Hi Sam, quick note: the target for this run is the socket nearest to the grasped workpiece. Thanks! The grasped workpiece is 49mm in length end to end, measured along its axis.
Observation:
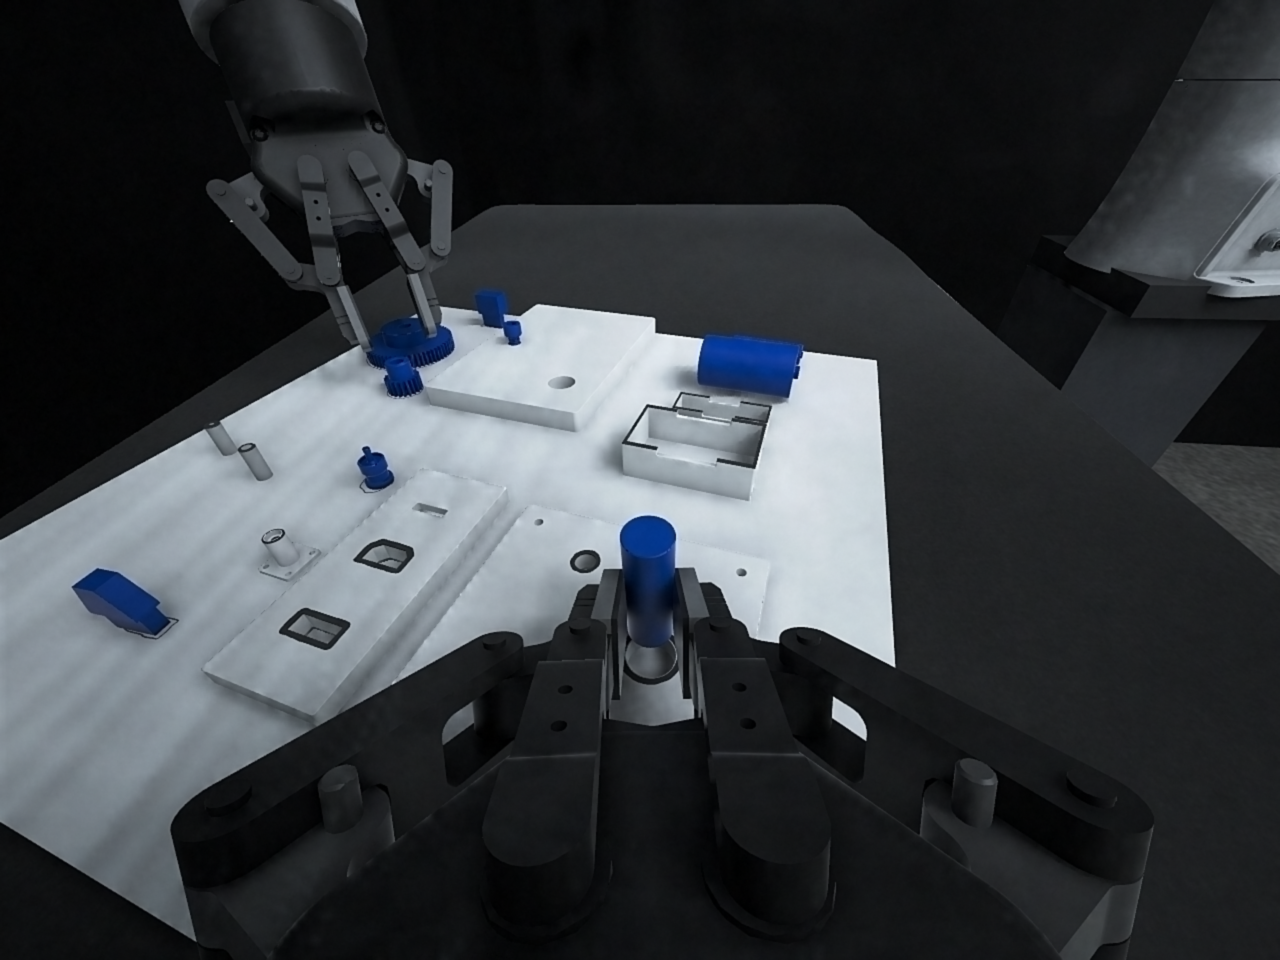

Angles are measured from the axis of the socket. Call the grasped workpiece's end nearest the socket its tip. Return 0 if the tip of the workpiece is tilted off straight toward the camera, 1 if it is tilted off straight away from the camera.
1
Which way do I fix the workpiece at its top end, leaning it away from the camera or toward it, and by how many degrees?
Away from the camera, 3°
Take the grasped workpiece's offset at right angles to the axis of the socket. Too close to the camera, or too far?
Too far.
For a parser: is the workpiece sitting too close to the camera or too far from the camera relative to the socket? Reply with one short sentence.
It is too far from the camera.
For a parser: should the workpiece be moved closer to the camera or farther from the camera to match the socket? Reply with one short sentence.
It should be moved closer to the camera.
